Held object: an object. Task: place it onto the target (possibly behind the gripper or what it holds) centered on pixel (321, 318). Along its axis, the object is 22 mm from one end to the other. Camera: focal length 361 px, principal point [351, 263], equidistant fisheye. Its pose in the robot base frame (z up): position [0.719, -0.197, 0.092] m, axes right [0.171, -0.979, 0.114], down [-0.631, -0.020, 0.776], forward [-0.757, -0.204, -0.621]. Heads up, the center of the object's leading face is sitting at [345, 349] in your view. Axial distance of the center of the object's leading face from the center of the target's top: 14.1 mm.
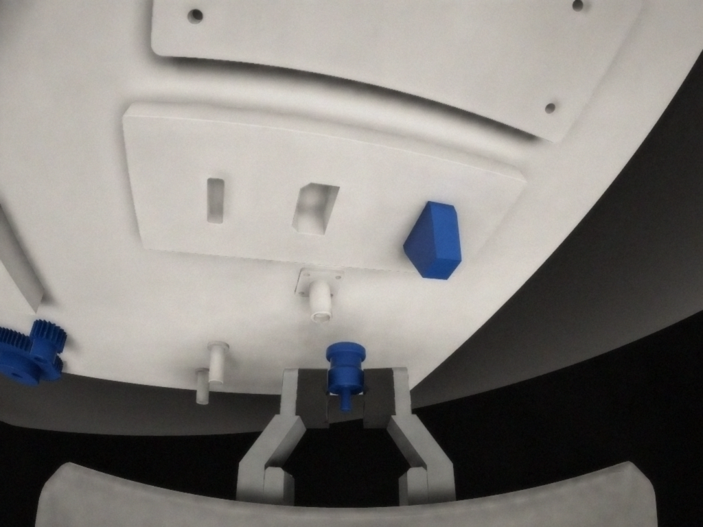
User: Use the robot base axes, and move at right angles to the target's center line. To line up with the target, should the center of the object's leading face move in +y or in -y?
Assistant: +y
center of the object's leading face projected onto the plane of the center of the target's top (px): [341, 316]
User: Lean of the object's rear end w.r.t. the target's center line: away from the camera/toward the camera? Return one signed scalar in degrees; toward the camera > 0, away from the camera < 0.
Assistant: 0
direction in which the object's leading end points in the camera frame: [0.00, -0.78, 0.62]
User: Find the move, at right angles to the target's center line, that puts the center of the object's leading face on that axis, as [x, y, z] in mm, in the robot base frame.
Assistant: [-1.2, 7.5, 0.0]
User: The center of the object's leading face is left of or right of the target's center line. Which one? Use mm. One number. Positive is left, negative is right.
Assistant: -7.6
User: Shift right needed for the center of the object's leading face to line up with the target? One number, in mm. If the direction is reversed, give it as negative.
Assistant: -7.6
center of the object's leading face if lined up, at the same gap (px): [324, 351]
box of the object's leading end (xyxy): [326, 341, 365, 357]
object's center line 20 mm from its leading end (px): [345, 403]
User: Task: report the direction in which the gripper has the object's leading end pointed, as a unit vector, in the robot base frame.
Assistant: [0.02, -0.11, -0.99]
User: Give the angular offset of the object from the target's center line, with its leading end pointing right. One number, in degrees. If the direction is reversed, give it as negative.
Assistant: 6
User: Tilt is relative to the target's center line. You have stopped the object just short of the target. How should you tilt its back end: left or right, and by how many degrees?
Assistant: Right, 6°
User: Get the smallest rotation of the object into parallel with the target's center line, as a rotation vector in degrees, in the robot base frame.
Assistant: [6, 1, 0]
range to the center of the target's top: 13.7 cm
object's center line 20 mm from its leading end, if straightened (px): [352, 403]
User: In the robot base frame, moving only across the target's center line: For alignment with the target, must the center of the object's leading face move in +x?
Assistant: no
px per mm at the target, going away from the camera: 1.3
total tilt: 6°
